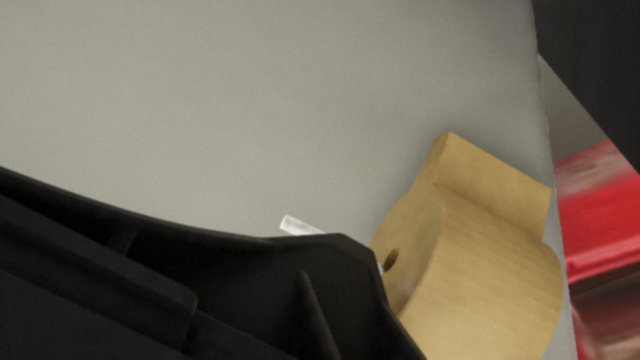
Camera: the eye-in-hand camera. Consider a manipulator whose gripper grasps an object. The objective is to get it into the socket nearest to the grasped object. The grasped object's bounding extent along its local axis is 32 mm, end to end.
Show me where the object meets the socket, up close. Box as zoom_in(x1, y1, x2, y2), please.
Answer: zoom_in(280, 180, 460, 360)
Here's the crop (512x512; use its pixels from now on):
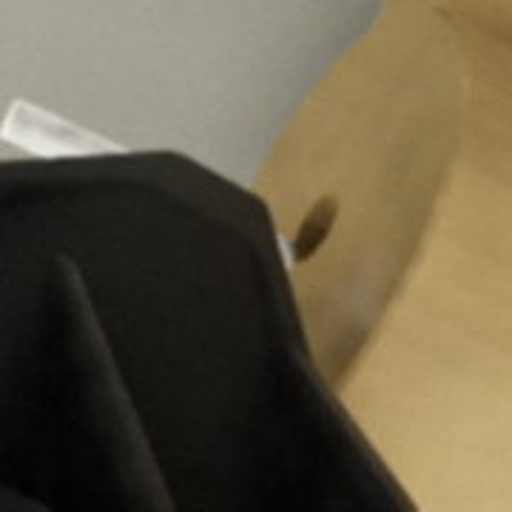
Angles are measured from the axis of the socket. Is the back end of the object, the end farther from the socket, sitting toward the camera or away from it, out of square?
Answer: Toward the camera
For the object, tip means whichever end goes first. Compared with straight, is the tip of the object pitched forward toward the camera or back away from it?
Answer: The tip is pitched back away from the camera.
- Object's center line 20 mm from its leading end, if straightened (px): [109, 172]
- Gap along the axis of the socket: 4.9 mm
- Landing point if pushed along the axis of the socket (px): [326, 281]
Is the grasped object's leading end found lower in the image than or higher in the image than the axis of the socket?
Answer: Lower
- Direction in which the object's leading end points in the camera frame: [0.85, 0.47, 0.23]
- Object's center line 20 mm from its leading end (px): [113, 170]
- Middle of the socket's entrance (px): [315, 227]
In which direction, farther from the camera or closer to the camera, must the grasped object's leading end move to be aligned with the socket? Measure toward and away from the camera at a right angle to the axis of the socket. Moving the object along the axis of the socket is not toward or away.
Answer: Farther
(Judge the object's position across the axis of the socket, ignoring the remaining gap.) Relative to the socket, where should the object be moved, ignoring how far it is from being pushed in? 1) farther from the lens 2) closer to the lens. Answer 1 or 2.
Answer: 1
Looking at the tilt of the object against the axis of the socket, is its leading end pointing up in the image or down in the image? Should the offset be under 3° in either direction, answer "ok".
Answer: ok
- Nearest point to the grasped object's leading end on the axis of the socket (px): [276, 206]
